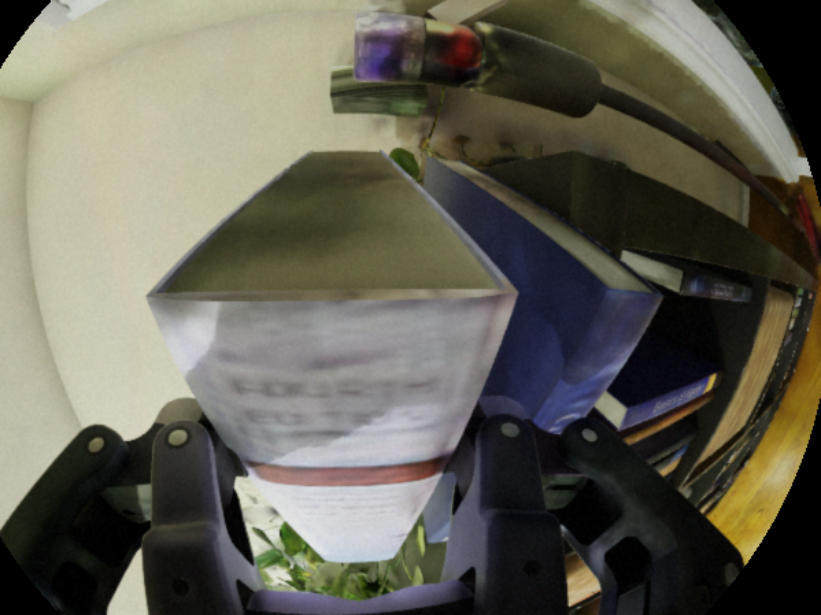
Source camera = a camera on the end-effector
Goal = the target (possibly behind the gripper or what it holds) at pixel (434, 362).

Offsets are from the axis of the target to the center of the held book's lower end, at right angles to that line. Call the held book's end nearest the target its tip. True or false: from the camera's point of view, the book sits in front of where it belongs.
True

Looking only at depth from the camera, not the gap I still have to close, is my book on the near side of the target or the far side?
It's on the near side.
